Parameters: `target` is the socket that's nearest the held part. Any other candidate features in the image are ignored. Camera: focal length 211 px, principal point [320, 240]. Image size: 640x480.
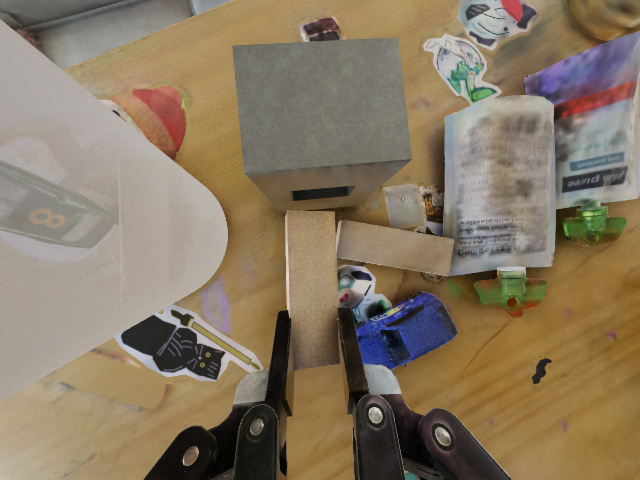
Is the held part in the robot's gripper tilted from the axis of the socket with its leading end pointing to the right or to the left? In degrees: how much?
4° right
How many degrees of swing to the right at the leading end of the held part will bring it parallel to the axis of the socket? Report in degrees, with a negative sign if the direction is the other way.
-4
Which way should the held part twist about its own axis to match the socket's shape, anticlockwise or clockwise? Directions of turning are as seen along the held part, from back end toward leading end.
Anticlockwise
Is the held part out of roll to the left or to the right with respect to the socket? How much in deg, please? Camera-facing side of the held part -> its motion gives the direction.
10° right
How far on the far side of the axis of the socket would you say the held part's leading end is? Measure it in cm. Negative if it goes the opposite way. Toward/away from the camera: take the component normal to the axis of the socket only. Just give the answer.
+0.78
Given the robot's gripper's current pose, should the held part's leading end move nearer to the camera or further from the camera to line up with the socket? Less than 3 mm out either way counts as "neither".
Nearer
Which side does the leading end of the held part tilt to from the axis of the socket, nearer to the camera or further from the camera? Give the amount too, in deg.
4° further
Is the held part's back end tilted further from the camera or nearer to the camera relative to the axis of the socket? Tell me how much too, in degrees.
4° nearer
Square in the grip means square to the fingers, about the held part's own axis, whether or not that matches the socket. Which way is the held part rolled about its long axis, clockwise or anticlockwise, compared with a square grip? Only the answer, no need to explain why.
Clockwise
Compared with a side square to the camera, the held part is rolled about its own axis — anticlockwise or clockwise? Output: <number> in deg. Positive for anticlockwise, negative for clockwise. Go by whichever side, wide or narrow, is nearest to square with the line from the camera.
-10
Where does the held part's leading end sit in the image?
[309, 213]
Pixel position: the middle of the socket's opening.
[322, 193]
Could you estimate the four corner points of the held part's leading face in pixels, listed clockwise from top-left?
[286, 210], [335, 211], [327, 216], [284, 216]
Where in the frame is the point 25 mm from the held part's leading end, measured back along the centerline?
[310, 260]
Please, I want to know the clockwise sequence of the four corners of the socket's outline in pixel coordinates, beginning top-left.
[289, 191], [356, 185], [348, 196], [293, 201]
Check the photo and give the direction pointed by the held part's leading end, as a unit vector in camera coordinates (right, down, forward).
[-0.04, -1.00, 0.09]
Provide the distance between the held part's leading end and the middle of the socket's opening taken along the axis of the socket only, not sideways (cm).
0.81
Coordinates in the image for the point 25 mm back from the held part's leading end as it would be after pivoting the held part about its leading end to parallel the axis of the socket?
[313, 260]
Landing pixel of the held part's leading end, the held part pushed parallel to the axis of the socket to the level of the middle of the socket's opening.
[307, 198]
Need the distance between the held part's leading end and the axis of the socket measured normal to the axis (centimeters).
1.10
